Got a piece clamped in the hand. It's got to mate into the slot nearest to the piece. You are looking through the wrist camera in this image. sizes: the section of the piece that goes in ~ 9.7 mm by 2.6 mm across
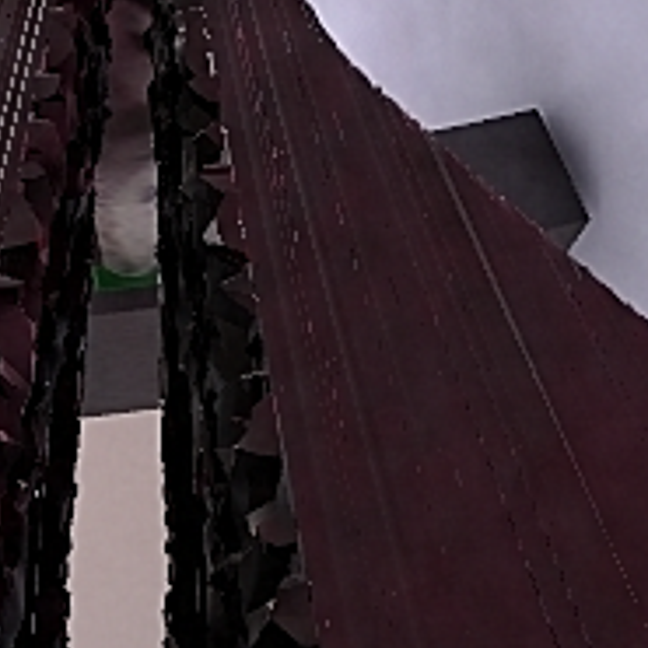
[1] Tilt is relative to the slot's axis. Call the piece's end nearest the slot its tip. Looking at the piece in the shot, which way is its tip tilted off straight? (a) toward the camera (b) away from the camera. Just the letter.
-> b
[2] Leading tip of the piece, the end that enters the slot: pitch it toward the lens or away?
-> Toward the lens
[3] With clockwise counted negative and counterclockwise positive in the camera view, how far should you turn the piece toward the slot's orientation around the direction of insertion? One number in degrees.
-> +9°
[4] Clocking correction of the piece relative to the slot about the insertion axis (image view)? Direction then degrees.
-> CCW 9 deg
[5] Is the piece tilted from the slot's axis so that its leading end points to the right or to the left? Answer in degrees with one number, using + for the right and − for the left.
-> 5
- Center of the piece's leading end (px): [138, 268]
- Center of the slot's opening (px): [138, 273]
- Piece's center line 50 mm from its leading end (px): [129, 84]
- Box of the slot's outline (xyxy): [95, 257, 181, 289]
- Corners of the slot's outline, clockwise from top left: [95, 267], [175, 257], [181, 279], [99, 289]
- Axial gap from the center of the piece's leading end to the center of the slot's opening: 1.6 mm
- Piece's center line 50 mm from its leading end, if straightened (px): [181, 48]
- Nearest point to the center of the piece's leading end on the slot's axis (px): [139, 268]
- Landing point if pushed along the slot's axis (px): [137, 273]
